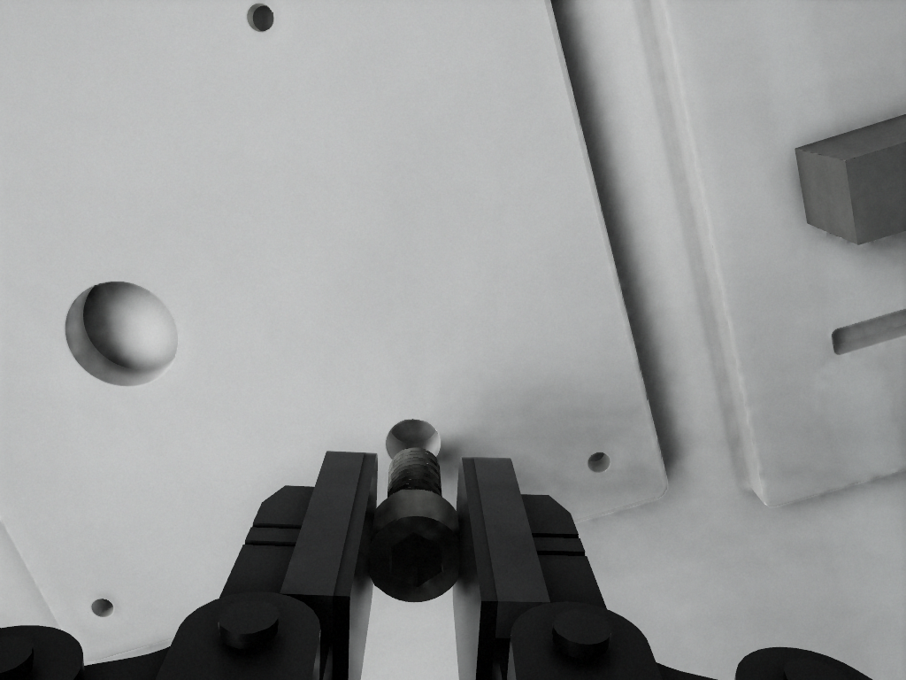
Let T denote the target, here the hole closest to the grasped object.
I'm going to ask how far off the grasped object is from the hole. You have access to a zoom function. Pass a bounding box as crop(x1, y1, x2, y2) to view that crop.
crop(320, 360, 560, 600)
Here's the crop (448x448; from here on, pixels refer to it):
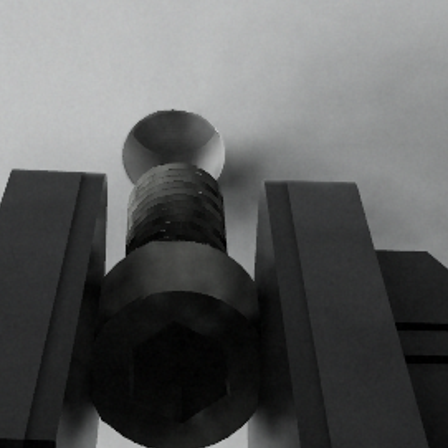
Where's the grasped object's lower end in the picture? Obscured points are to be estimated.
(176, 202)
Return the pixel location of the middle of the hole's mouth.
(173, 156)
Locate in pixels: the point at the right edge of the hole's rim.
(223, 155)
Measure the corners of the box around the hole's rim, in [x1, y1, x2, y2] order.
[123, 110, 223, 201]
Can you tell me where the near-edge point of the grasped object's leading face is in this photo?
(175, 158)
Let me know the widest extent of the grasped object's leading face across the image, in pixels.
95 px
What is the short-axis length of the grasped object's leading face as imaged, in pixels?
87 px
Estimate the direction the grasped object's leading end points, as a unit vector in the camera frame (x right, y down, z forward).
[-0.05, -0.27, 0.96]
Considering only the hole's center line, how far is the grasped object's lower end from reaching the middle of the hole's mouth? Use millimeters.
5.9 mm
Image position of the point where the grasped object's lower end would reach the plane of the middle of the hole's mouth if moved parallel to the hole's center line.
(175, 172)
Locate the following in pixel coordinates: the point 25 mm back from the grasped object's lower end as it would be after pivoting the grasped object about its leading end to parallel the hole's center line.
(177, 365)
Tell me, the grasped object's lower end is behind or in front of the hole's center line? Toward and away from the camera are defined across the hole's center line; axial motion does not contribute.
behind
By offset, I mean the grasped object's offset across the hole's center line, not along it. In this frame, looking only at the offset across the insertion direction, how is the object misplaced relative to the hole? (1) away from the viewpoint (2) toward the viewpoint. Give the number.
1
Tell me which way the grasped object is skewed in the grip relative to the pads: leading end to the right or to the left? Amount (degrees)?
left, 1.2°
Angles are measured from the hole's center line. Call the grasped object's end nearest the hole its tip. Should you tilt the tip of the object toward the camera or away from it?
toward
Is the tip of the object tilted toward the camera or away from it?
away
